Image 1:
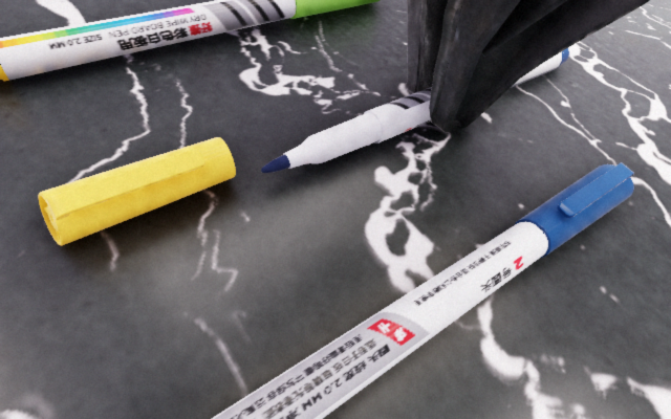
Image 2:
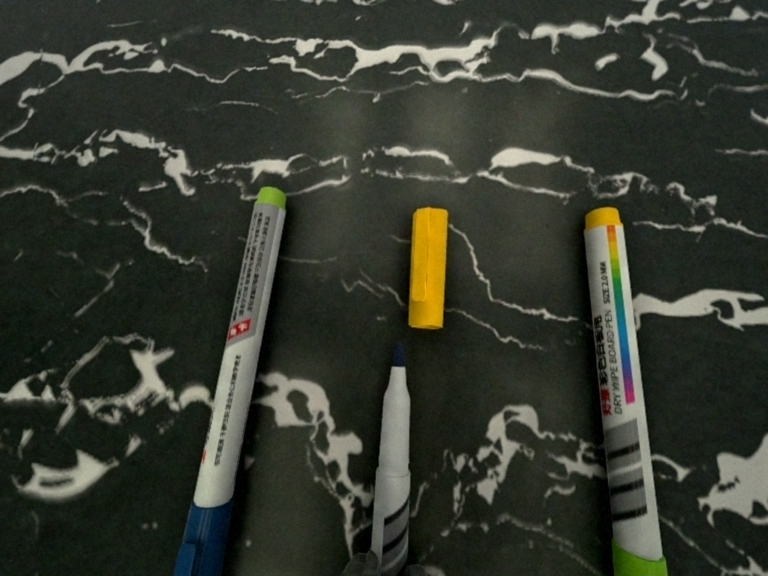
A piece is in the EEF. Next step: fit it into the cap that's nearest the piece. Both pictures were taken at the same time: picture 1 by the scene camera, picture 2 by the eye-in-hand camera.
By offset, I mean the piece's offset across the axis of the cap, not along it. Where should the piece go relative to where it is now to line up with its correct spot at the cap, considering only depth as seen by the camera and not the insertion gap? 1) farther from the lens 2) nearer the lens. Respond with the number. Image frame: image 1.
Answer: 1

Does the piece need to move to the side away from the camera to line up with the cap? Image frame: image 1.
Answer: Yes

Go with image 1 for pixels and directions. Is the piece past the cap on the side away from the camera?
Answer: No

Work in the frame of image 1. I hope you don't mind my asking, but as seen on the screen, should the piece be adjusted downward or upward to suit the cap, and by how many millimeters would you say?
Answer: Upward, 6.3 mm

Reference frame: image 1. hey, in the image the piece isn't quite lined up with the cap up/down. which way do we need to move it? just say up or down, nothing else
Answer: up

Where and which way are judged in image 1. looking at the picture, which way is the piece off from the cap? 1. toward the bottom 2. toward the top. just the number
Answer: 1
